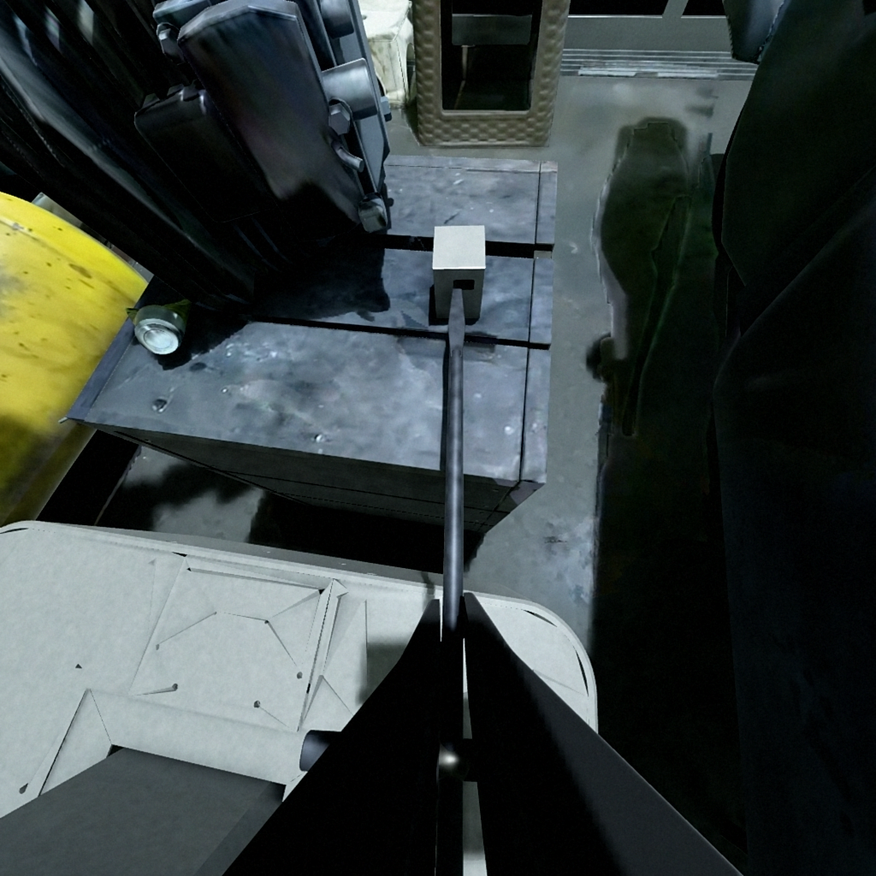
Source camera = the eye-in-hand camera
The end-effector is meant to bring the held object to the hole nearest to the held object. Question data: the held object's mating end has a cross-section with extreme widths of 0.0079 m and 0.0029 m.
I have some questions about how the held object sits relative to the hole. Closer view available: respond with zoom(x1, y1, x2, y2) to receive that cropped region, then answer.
zoom(390, 260, 490, 360)
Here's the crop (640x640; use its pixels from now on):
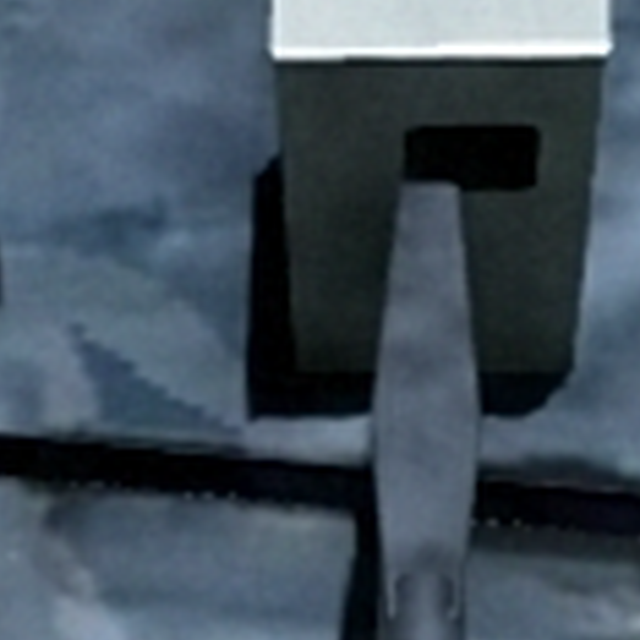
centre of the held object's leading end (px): [428, 186]
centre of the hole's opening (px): [470, 158]
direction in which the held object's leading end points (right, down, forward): [0.04, -0.88, 0.46]
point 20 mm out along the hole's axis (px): [468, 336]
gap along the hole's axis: 3.3 mm
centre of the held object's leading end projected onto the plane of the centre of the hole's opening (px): [428, 158]
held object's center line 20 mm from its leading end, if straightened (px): [424, 366]
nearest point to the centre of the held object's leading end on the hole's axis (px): [469, 186]
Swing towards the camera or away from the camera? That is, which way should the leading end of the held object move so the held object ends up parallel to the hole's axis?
towards
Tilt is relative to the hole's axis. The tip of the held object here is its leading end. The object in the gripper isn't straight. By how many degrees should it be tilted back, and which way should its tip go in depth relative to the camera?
7°, tip toward the camera
